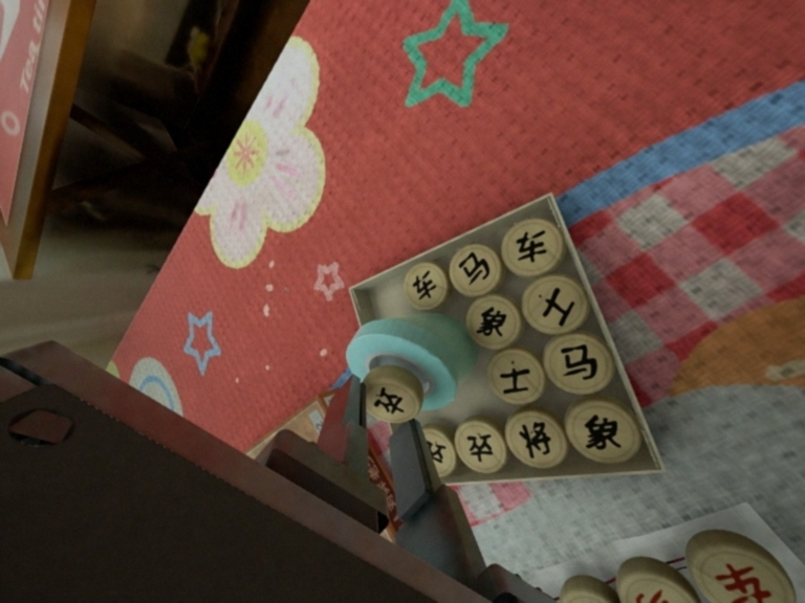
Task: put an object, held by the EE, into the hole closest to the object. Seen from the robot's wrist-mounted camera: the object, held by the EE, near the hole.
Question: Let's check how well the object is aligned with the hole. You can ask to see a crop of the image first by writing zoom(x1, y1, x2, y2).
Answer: zoom(340, 320, 450, 430)
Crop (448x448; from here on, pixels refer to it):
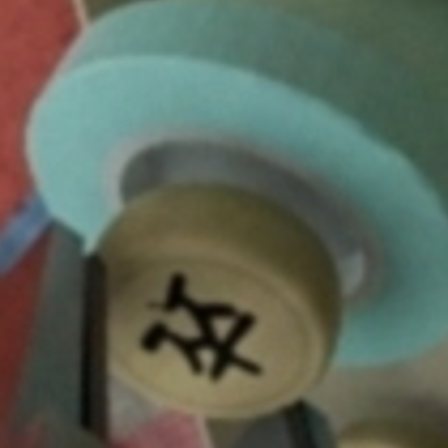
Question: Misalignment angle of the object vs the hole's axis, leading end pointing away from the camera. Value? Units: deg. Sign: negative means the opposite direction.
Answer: +14.3
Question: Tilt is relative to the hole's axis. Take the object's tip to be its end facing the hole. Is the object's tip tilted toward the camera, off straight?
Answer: No.
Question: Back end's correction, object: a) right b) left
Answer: b
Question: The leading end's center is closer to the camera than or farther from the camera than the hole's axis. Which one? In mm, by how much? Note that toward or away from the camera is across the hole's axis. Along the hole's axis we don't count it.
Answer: 0 mm
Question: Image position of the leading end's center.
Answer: (222, 263)
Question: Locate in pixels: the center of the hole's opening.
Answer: (238, 228)
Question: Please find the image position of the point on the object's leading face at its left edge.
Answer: (111, 223)
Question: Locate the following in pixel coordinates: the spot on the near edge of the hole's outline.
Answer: (268, 160)
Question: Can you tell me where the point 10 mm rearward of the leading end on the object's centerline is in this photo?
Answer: (205, 331)
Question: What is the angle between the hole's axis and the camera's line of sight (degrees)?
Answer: 58.8
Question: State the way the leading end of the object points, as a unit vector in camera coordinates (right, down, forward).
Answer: [0.17, -0.50, 0.85]
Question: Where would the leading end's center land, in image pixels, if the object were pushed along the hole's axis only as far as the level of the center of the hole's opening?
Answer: (238, 226)
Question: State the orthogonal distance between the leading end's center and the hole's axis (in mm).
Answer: 0
